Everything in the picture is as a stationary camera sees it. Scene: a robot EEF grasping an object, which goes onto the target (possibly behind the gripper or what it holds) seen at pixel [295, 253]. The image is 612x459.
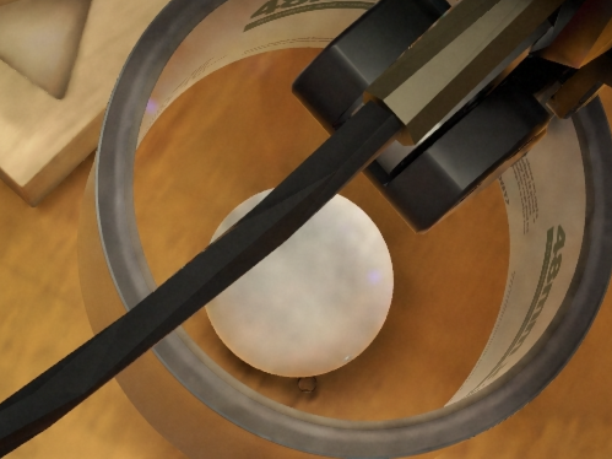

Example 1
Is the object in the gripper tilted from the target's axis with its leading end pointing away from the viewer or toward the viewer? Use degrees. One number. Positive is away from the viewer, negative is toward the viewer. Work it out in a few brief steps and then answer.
Leading end at (310, 247)
30 mm back along its center line: (337, 209)
If it were straight, that would be at (306, 196)
The difference has a component of 14.6 px toward the viewer
At about 5.42 px/mm, that's 14.6 / 5.42 = 2.7 mm
Its tail end leans asin(2.7 / 30) = 5° that way, so its leading end points away from the viewer
Answer: 5
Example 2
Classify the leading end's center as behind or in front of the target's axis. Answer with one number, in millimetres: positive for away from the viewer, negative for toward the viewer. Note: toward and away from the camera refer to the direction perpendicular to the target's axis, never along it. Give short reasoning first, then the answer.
Leading end at (310, 247), target at (295, 253)
Gap along the axis ≈ 21.5 mm
Pushed straight on, it lands at (312, 279)
Its miss has a component of 27.6 px toward the viewer
Scale that way ≈ 4.82 px/mm
Offset = 27.6 / 4.82 = 5.7 mm
Answer: -5.7
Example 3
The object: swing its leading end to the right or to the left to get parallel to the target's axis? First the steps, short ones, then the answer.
Leading end at (310, 247)
30 mm back along its center line: (337, 209)
If it were straight, that would be at (306, 196)
The difference has a component of 30.0 px to the right
At about 5.71 px/mm, that's 30.0 / 5.71 = 5.3 mm
Its tail end leans asin(5.3 / 30) = 10° that way, so its leading end points to the left
Answer: Right
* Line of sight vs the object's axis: 16 degrees
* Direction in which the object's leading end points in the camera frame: [-0.19, 0.26, 0.95]
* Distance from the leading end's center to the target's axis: 6.4 mm
